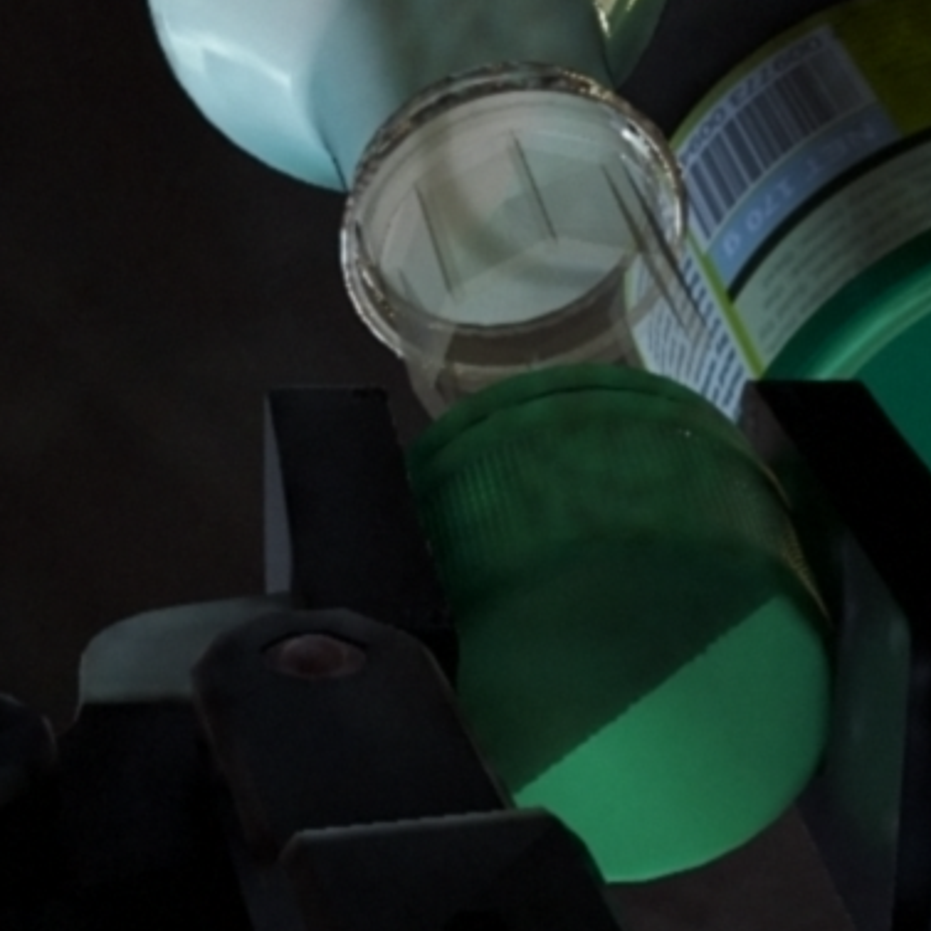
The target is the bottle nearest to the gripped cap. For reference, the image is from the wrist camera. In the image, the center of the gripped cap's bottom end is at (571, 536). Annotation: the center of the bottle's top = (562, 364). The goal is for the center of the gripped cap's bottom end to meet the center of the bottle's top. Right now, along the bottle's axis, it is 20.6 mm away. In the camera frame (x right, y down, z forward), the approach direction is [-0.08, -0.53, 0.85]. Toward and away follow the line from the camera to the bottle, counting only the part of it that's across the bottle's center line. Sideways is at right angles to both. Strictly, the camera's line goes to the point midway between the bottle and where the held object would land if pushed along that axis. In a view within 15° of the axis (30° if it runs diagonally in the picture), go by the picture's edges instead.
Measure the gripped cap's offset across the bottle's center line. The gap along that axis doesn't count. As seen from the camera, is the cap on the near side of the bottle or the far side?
near
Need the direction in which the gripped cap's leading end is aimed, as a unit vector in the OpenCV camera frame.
[-0.03, -0.45, 0.89]
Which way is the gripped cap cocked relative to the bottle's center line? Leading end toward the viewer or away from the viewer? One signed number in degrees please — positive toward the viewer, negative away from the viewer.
-5.9
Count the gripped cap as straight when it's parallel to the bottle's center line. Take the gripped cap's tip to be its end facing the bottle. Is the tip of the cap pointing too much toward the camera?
No
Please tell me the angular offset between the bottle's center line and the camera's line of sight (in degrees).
35.7
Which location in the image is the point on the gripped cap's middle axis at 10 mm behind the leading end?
(599, 626)
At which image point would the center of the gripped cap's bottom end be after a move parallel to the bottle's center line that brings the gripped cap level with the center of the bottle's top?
(510, 356)
